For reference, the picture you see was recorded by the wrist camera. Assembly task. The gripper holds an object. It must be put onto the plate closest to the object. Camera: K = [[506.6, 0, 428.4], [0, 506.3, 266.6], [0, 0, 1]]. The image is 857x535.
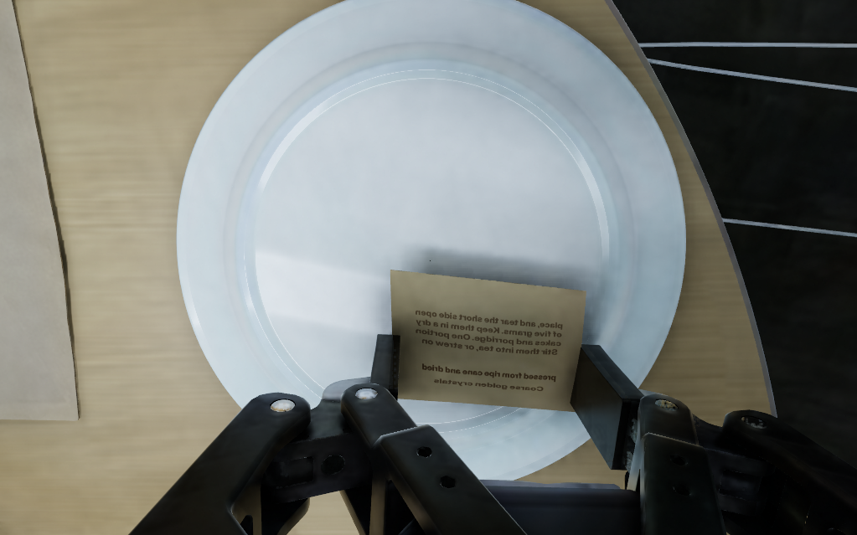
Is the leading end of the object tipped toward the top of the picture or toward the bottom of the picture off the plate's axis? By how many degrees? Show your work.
Leading end at x=483, y=342
10 mm back along its center line: x=486, y=359
If it were straight, that would be at x=485, y=351
The difference has a component of 7.7 px toward the bottom of the picture
At about 3.17 px/mm, that's 7.7 / 3.17 = 2.4 mm
Its tail end leans asin(2.4 / 10) = 14° that way, so its leading end points toward the top of the picture
So: 14° up

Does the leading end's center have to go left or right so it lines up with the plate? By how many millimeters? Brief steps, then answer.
Leading end at x=483, y=342, plate at x=425, y=259
Gap along the axis ≈ 17.0 mm
Pushed straight on, it lands at x=479, y=329
Its miss has a component of 55.1 px right
Scale that way ≈ 2.82 px/mm
Offset = 55.1 / 2.82 = 19.5 mm
So: 19.5 mm left

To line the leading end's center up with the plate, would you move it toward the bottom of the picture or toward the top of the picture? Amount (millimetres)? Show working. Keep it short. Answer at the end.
Leading end at x=483, y=342, plate at x=425, y=259
Gap along the axis ≈ 17.0 mm
Pushed straight on, it lands at x=479, y=329
Its miss has a component of 70.1 px toward the bottom of the picture
Scale that way ≈ 2.77 px/mm
Offset = 70.1 / 2.77 = 25.3 mm
So: 25.3 mm up
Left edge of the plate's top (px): x=230, y=258
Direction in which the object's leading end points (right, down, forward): [-0.01, -0.37, 0.93]
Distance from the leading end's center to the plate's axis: 31.9 mm
